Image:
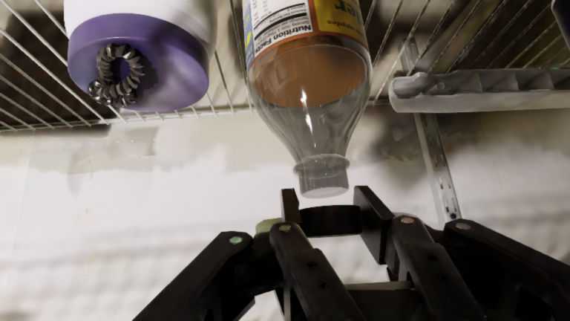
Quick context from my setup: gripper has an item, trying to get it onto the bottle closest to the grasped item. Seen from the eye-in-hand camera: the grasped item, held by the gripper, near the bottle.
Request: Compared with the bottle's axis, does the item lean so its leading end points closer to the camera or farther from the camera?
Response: closer
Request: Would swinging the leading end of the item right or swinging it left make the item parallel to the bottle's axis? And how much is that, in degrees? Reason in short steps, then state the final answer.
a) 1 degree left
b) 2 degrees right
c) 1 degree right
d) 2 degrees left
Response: Leading end at [328, 209]
10 mm back along its center line: [330, 230]
If it were straight, that would be at [330, 230]
The difference has a component of 0.7 px left
At about 2.13 px/mm, that's 0.7 / 2.13 = 0.3 mm
Its rear end leans asin(0.3 / 10) = 2° that way, so its leading end points right
Final answer: d
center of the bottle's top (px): [324, 193]
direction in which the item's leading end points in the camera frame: [-0.06, -0.96, 0.26]
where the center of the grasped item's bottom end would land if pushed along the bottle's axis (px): [326, 191]
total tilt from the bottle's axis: 5 degrees
